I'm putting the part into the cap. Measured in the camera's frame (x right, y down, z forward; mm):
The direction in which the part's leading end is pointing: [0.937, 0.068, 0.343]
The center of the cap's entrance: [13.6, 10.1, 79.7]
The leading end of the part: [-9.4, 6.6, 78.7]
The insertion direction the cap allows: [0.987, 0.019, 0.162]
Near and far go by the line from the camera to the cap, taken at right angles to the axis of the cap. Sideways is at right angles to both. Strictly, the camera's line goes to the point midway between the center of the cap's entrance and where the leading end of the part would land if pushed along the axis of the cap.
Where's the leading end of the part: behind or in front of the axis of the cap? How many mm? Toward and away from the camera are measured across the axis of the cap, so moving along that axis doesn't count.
Behind, 2 mm

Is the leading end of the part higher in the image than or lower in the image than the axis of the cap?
Higher

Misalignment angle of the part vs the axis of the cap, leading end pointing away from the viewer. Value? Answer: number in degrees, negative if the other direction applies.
+11

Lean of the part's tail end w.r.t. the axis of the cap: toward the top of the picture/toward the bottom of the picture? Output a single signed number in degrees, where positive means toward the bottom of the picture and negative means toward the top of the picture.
-2
